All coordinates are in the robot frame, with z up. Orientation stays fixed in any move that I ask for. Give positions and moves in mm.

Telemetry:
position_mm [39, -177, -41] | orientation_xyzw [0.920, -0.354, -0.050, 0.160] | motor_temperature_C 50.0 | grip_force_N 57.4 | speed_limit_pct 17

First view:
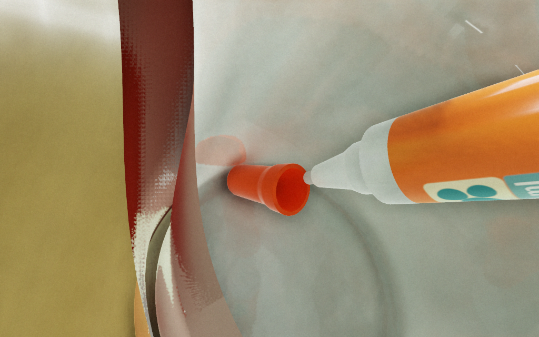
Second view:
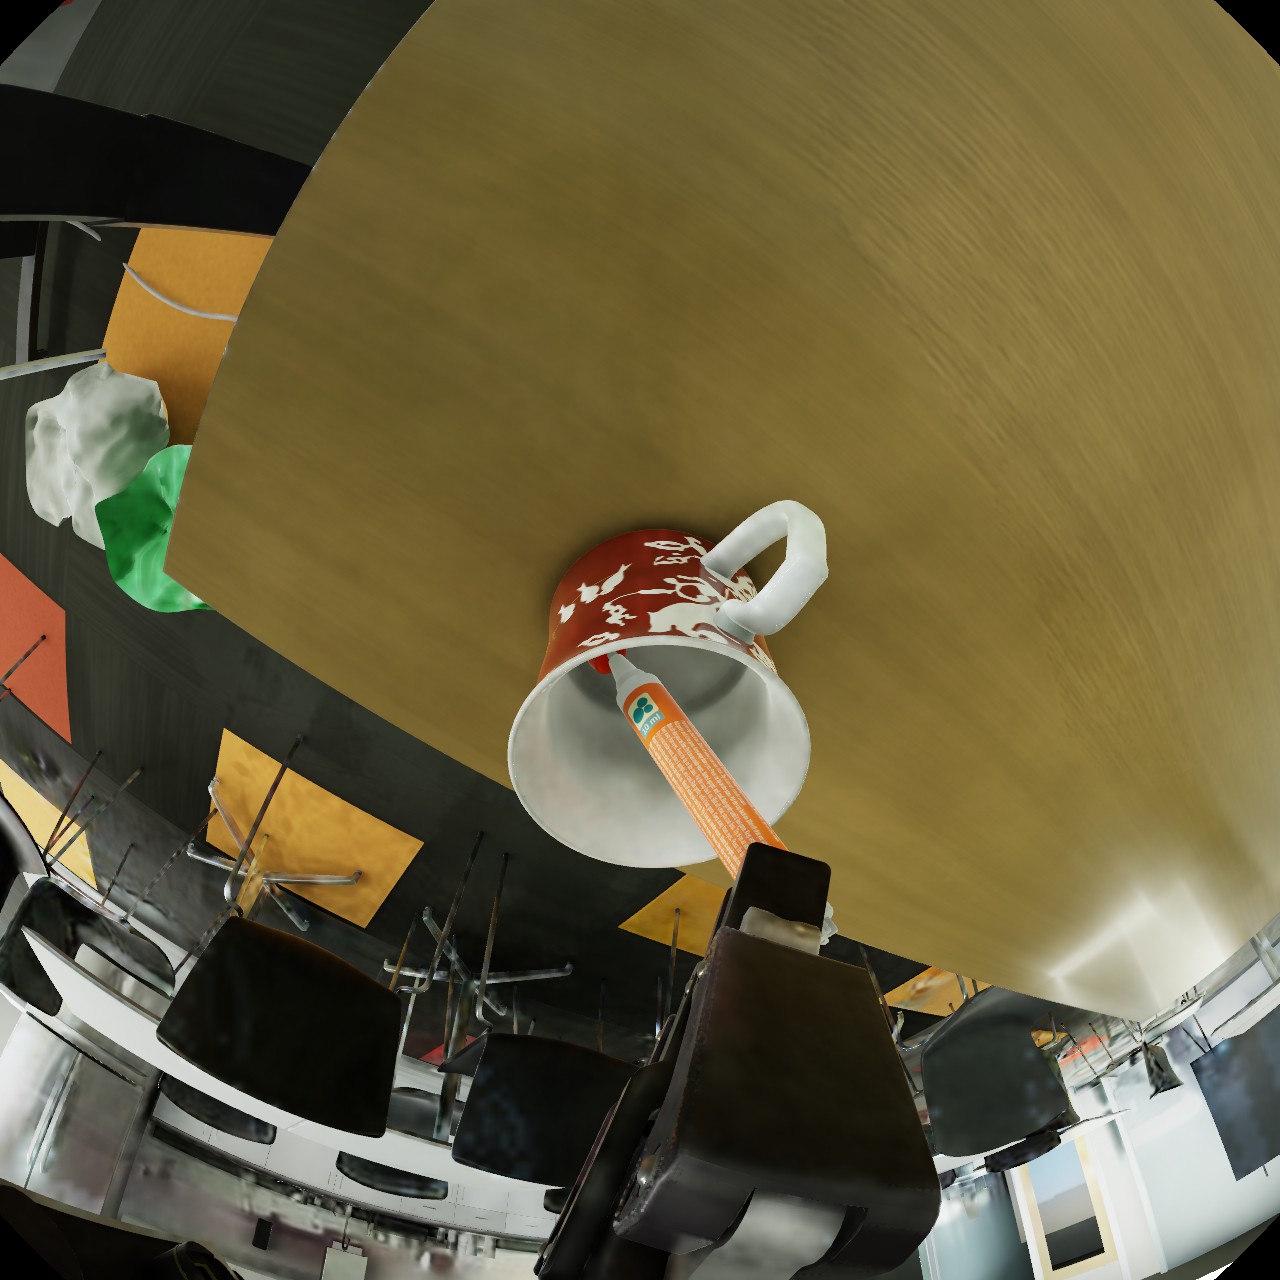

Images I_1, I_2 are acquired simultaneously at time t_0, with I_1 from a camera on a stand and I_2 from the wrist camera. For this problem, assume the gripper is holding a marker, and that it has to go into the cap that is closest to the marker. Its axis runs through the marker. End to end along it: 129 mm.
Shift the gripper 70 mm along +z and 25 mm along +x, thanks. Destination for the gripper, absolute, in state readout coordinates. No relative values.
[64, -177, 29]
